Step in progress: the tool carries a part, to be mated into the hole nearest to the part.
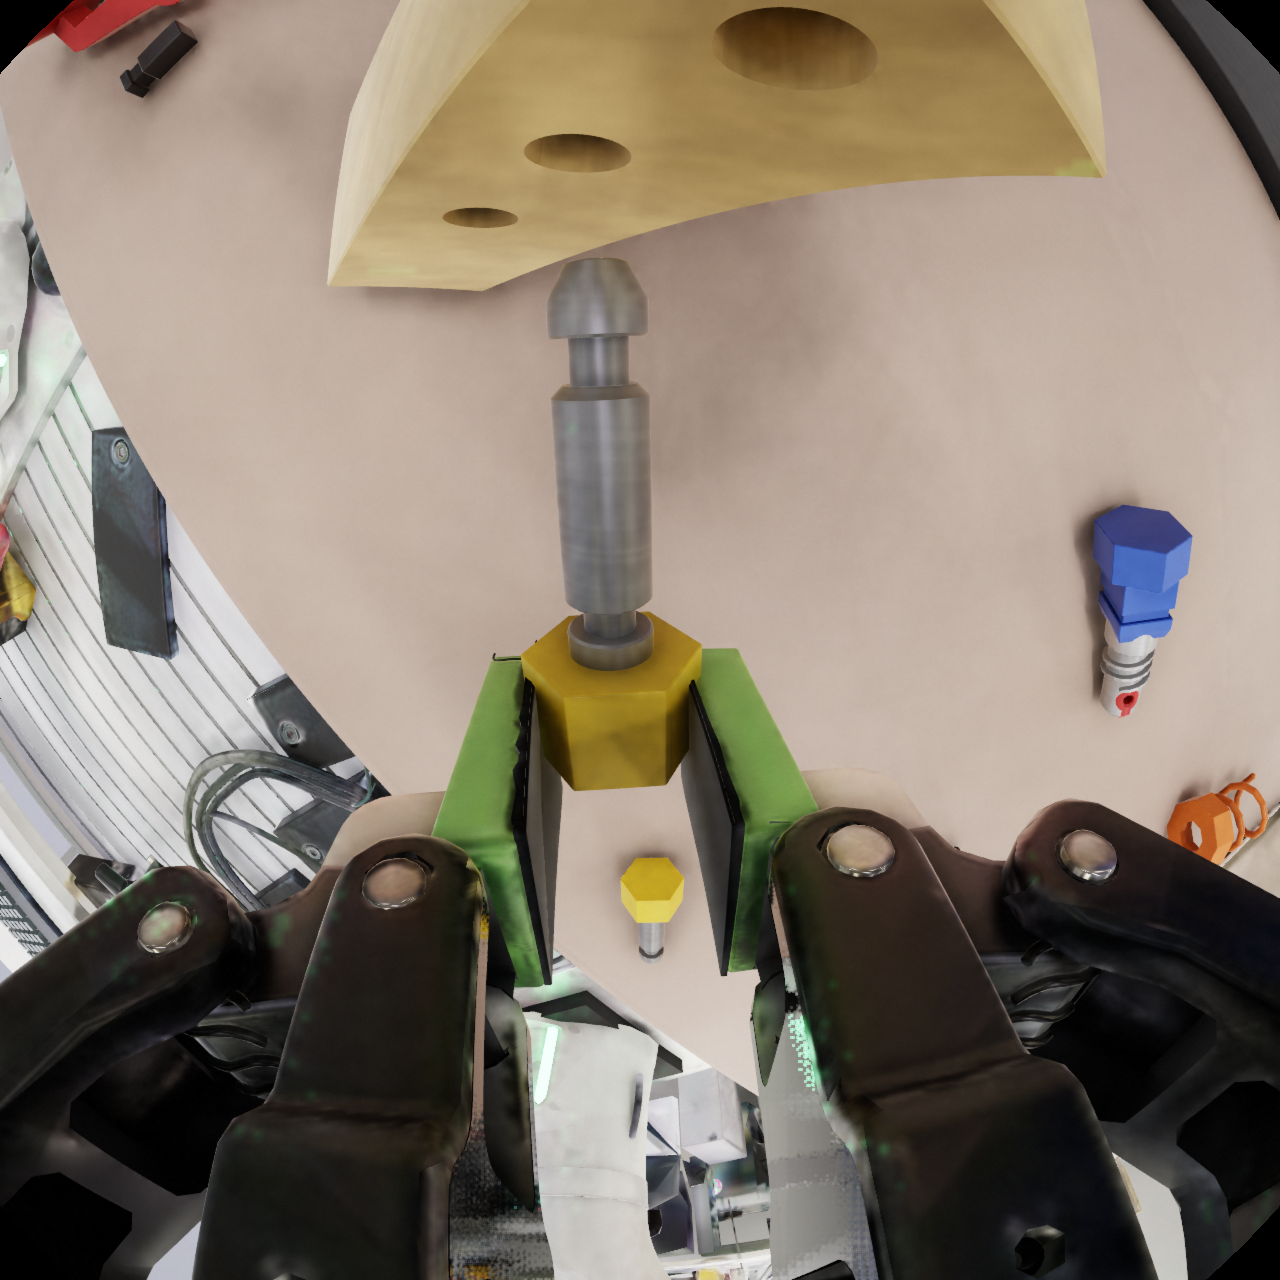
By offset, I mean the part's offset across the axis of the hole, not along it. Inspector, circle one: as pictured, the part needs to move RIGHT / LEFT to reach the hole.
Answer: Left
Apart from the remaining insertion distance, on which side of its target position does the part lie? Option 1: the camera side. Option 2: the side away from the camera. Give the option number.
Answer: 1
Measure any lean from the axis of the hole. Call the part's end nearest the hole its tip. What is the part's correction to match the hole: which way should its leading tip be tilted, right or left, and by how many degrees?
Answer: Right, 7 degrees
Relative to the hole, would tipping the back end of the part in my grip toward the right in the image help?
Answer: No
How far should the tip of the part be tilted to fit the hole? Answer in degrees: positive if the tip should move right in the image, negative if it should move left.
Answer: +7°
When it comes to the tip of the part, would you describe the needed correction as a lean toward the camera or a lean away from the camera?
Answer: Away
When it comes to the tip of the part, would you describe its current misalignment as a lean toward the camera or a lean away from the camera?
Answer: Toward
